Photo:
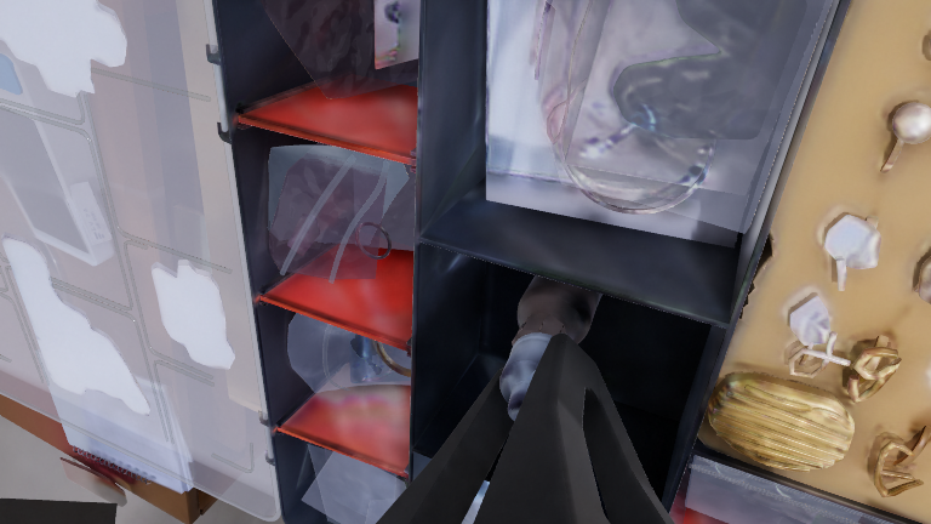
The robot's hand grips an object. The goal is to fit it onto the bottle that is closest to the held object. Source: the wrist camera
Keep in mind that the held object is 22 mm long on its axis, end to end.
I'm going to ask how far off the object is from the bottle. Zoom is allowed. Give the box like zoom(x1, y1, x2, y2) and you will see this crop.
zoom(470, 260, 620, 410)
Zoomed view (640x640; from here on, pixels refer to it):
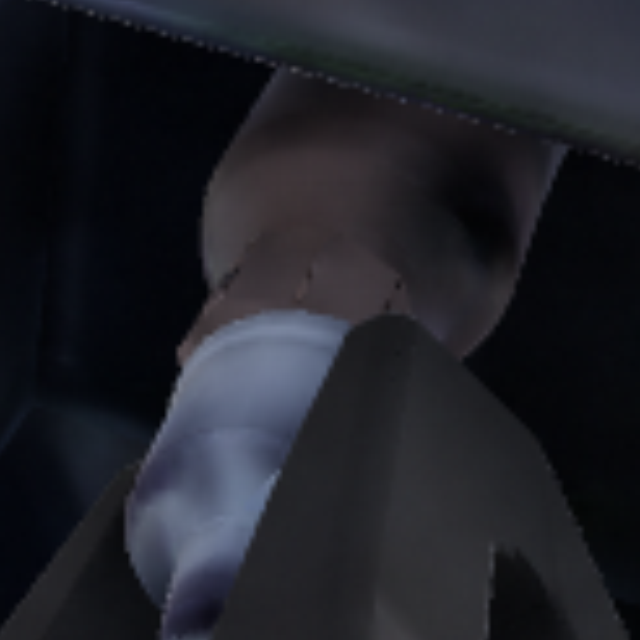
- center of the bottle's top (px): (276, 385)
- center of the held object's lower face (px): (317, 431)
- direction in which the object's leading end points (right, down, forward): [0.35, -0.41, 0.84]
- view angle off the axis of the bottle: 40.8°
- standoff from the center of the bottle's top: 4.2 mm
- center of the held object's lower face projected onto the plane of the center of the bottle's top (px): (338, 391)
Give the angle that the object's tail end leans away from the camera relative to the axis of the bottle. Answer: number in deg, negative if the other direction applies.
-4.9
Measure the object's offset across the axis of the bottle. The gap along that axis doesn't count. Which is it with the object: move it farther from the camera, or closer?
Move it farther from the camera, 2.0 mm.
